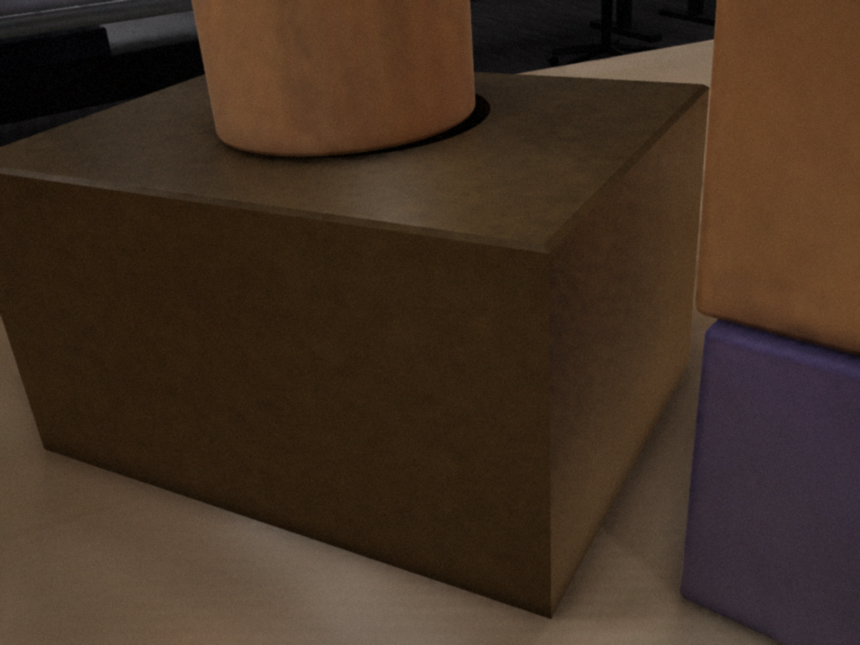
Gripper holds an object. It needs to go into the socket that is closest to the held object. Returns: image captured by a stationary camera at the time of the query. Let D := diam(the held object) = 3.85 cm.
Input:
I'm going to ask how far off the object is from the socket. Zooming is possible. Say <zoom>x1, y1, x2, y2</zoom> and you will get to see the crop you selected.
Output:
<zoom>120, 0, 630, 510</zoom>
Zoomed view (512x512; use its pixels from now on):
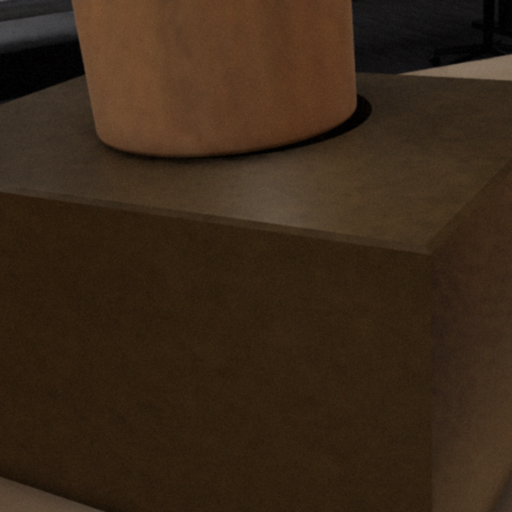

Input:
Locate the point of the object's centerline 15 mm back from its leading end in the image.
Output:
[215, 11]

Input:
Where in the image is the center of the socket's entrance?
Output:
[241, 116]

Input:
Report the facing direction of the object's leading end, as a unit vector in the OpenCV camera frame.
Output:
[0.08, 0.88, 0.47]

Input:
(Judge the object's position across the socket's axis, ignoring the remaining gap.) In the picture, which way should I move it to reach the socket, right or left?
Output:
right

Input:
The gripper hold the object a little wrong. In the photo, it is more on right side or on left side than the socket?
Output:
Left side

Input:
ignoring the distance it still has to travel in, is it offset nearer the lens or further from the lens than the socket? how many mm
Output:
nearer the lens, 1.7 mm

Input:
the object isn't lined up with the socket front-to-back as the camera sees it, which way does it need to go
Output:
back, away from the camera

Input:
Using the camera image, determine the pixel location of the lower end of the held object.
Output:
[228, 117]

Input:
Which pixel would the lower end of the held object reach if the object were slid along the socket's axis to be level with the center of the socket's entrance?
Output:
[228, 120]

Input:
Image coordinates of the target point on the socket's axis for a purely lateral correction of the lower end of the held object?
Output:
[241, 113]

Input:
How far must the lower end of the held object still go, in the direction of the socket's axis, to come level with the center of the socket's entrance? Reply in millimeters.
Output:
0.5 mm

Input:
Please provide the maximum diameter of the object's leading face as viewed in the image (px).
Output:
261 px

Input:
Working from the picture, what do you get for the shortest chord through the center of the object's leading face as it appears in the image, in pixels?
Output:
69 px
